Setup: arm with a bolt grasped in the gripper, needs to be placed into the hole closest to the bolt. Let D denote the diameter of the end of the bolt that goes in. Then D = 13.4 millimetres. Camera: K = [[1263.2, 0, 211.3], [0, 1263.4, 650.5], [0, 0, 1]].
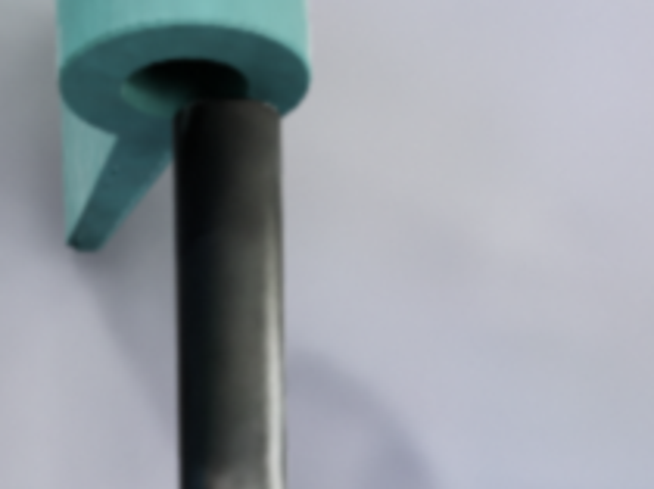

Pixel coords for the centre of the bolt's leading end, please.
(226, 115)

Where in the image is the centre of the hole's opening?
(185, 89)

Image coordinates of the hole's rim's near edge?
(183, 57)

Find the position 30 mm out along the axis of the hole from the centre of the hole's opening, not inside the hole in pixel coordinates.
(195, 341)

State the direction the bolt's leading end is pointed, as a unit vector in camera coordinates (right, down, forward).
[-0.02, -1.00, -0.05]

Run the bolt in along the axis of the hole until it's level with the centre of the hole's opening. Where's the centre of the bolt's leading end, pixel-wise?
(226, 103)

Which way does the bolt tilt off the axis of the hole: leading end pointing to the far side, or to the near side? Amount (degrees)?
Near side, 4°

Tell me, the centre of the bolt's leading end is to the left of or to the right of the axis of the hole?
Right

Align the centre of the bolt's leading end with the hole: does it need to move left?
Yes

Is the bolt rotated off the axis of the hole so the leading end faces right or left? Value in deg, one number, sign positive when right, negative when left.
+1

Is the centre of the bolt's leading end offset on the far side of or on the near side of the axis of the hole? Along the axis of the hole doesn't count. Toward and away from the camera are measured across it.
Far side

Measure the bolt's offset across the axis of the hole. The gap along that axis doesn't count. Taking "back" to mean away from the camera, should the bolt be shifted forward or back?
forward

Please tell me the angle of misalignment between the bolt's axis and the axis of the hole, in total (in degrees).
5°

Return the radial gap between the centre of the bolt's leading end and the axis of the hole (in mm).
6.2 mm
